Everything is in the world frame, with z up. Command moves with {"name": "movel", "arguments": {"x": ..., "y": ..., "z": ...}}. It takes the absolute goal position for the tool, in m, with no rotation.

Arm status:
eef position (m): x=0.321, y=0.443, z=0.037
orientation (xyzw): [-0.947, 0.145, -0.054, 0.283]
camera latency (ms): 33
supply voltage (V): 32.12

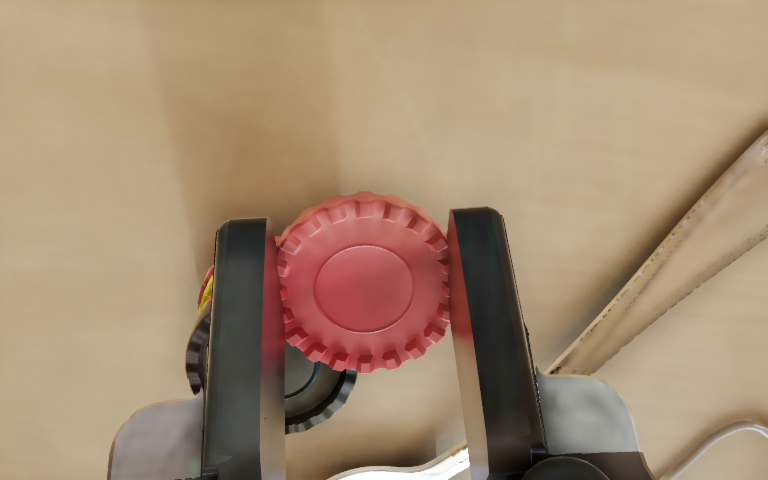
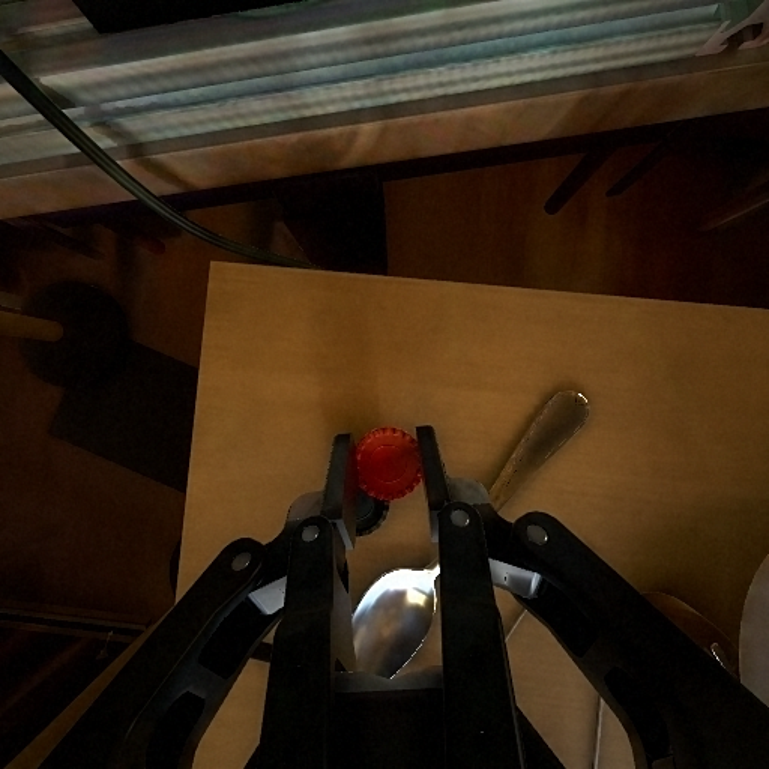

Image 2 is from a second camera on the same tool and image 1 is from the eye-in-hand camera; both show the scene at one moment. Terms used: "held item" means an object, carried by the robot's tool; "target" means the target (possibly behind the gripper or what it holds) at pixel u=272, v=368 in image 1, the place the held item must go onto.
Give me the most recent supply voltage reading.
32.12 V

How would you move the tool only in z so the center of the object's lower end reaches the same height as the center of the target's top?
{"name": "movel", "arguments": {"x": 0.321, "y": 0.443, "z": 0.034}}
